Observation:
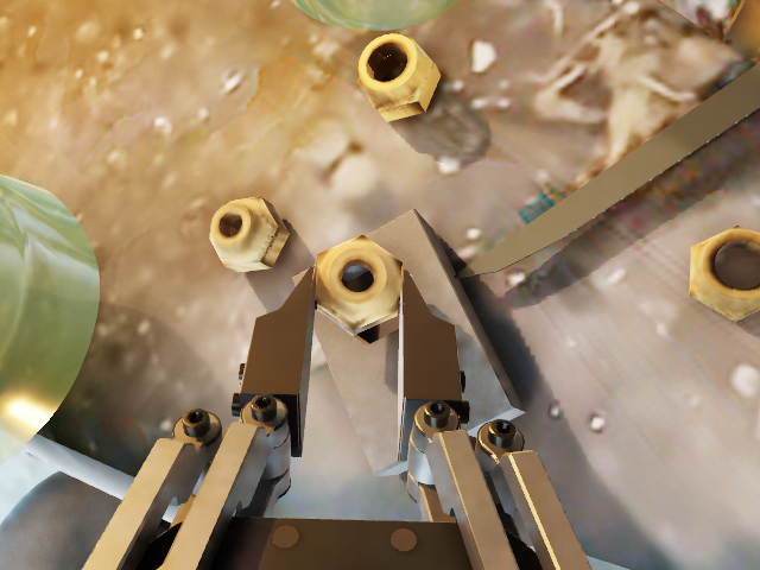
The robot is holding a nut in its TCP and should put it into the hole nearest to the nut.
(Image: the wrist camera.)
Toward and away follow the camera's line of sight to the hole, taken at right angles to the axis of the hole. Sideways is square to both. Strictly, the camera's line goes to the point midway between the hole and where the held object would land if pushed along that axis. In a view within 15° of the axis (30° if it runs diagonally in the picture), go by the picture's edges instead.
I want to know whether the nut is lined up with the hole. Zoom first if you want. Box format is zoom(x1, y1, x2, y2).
zoom(280, 230, 450, 400)
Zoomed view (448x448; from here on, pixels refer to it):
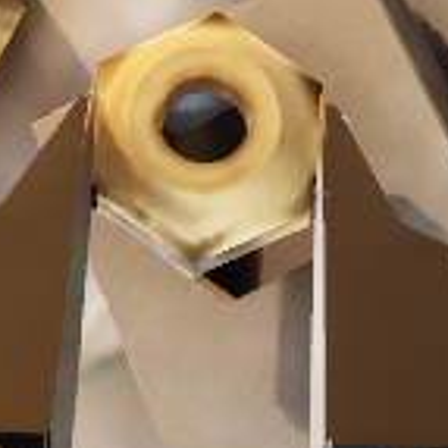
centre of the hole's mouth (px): (240, 178)
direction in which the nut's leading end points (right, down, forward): [-0.03, 0.21, 0.98]
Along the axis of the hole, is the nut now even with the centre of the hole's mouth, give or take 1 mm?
no
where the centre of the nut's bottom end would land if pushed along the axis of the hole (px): (238, 175)
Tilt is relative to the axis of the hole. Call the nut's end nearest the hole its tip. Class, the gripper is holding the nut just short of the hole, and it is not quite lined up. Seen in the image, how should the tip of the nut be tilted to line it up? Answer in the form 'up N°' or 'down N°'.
up 10°
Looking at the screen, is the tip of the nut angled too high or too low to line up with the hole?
Too low
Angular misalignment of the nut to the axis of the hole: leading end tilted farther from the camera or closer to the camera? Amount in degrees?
farther, 18°
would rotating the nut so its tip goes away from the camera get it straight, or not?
no
